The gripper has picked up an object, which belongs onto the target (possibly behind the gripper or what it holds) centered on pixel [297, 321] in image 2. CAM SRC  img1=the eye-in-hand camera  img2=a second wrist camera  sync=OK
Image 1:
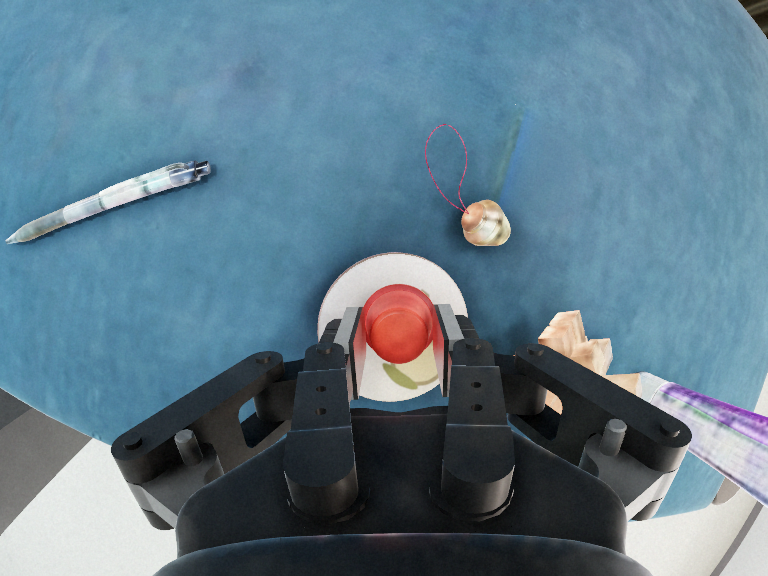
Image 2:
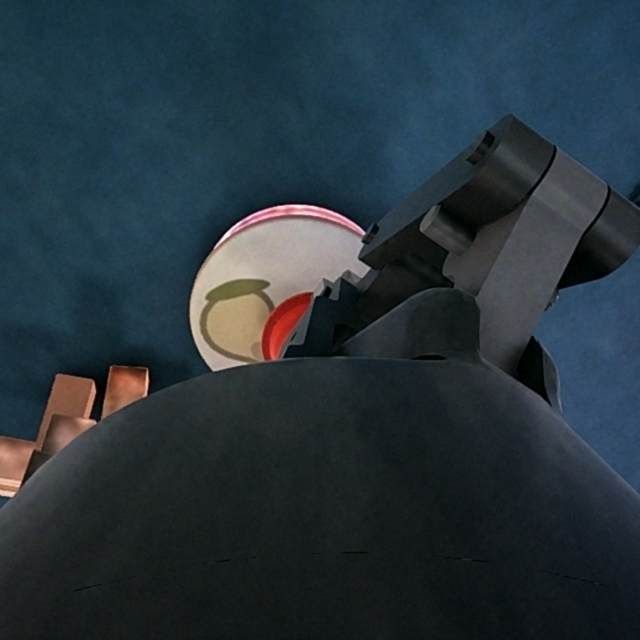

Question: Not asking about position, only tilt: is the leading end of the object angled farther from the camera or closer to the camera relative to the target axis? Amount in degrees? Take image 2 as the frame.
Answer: farther, 9 degrees

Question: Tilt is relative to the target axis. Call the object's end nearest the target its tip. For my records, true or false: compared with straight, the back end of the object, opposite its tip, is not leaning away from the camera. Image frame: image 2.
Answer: True

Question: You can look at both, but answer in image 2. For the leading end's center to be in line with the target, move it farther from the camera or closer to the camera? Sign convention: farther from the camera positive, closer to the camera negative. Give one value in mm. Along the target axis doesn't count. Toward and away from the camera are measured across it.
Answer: -4

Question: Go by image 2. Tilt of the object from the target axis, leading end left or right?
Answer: left

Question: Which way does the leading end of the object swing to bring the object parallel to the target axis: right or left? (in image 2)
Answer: right
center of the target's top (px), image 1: x=396, y=331
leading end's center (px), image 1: x=398, y=321
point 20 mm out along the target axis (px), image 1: x=405, y=342
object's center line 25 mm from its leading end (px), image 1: x=398, y=336
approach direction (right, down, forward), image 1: [-0.16, -0.13, 0.98]
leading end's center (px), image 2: x=312, y=340
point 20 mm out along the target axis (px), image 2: x=297, y=352
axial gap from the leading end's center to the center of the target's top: 7 mm
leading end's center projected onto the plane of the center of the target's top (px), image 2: x=311, y=330
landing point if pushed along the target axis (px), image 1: x=395, y=318

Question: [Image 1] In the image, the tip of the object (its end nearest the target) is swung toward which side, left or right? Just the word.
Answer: right
